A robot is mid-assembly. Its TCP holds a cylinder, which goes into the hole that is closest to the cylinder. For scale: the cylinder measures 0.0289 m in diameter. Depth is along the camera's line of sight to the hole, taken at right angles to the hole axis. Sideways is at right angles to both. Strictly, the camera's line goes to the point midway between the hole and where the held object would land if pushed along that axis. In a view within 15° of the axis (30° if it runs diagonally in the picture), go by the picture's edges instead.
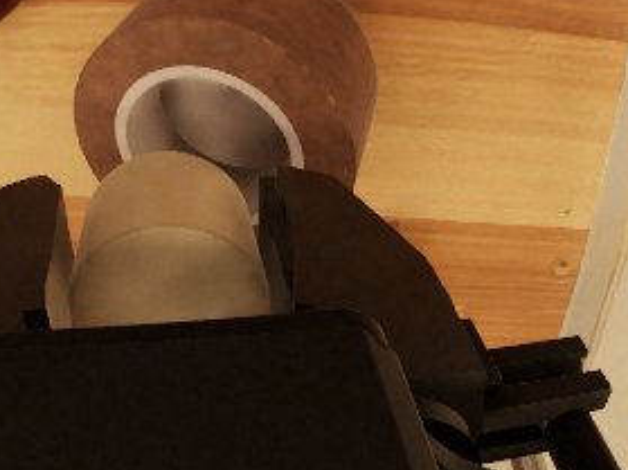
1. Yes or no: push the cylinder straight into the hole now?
No. Swing the cylinder's tail end 12 degrees to the left and 27 degrees away from the viewer, pivoting on its leading end. Then guide it straight in.
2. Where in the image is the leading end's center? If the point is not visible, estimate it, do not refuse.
(167, 227)
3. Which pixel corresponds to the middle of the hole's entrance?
(206, 152)
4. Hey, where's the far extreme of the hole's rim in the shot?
(177, 205)
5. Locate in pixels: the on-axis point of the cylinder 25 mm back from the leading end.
(168, 300)
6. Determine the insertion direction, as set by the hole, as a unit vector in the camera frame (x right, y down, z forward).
[0.34, -0.63, 0.70]
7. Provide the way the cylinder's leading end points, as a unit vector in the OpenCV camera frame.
[-0.05, -0.38, 0.93]
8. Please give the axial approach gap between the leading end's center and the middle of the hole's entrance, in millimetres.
21.3 mm
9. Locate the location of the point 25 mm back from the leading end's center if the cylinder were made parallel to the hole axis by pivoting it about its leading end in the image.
(108, 334)
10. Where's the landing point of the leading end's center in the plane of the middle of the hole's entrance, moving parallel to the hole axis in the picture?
(206, 155)
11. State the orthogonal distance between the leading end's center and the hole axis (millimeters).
0.6 mm
